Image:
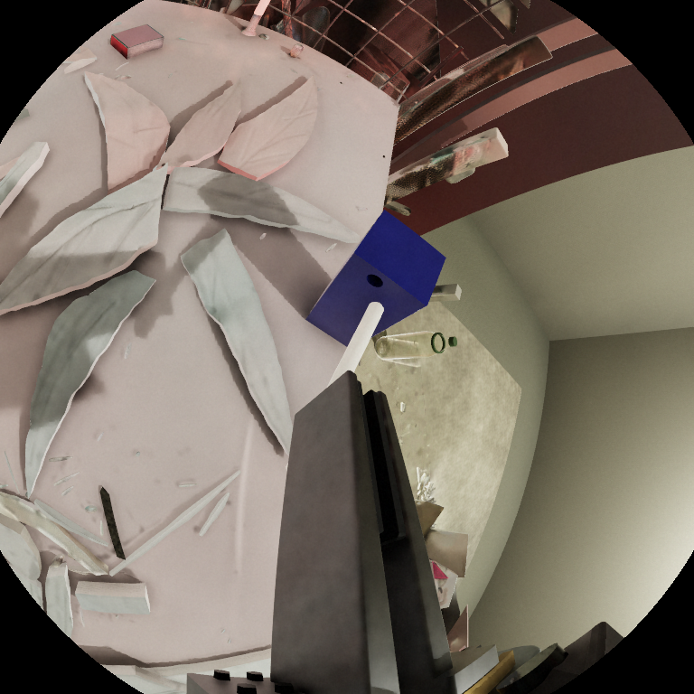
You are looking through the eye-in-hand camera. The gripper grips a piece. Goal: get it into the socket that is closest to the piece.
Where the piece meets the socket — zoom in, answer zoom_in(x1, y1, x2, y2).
zoom_in(340, 250, 450, 360)
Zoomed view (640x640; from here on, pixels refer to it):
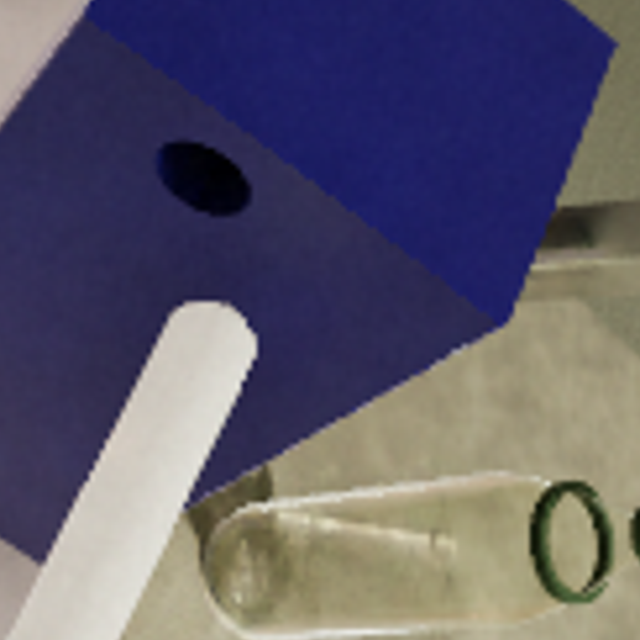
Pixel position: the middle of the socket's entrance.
(202, 178)
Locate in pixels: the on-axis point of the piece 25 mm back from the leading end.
(84, 597)
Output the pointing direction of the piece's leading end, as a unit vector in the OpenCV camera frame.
[0.43, -0.84, 0.32]
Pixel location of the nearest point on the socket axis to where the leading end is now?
(178, 220)
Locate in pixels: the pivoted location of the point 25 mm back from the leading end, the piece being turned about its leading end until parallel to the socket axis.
(78, 586)
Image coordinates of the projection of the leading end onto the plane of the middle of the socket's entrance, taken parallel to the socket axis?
(244, 276)
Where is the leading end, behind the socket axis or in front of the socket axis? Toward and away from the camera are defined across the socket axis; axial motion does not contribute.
behind
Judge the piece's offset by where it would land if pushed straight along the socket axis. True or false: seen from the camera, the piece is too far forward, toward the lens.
False
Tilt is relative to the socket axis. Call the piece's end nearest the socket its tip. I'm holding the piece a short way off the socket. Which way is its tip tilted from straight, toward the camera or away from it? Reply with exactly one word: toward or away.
toward
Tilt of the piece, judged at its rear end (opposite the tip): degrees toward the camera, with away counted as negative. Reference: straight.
-3°
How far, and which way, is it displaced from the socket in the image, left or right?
6.3 mm right
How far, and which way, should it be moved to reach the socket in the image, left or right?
6.3 mm left
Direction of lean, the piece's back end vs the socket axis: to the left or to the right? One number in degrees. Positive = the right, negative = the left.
2
